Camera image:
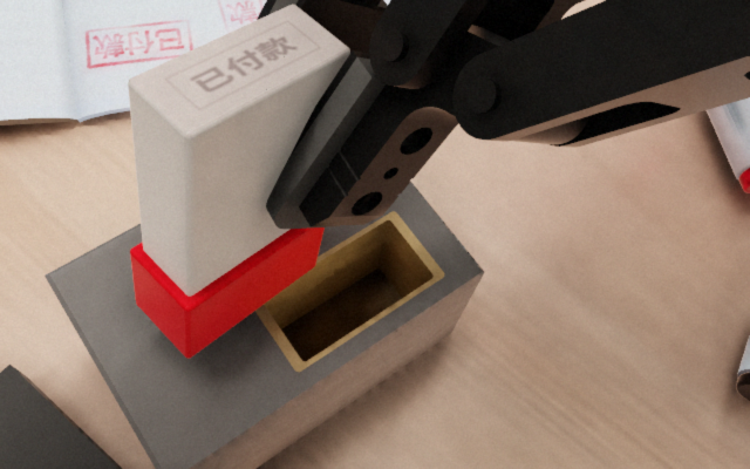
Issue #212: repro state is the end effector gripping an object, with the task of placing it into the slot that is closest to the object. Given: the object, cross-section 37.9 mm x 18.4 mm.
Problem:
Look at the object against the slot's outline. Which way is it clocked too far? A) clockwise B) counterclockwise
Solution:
B
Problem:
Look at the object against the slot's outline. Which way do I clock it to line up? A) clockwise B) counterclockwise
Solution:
A
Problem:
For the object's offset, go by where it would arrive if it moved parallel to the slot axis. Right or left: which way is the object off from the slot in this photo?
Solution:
It's off to the left.
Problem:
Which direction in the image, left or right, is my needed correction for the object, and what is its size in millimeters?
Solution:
Right, 27.9 mm
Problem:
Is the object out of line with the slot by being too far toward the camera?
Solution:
Yes
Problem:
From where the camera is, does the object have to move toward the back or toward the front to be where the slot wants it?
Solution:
back
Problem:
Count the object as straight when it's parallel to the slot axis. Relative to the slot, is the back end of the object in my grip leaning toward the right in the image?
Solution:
Yes
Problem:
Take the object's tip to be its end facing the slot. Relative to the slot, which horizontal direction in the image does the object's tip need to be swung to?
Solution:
Right
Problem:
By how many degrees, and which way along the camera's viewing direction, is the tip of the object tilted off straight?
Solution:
10° toward the camera
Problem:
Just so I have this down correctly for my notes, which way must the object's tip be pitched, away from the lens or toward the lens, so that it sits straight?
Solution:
Away
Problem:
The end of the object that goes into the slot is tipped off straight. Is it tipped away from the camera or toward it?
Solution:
toward
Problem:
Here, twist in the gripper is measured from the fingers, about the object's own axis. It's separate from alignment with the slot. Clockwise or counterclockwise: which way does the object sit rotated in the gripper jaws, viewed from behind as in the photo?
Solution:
Counterclockwise
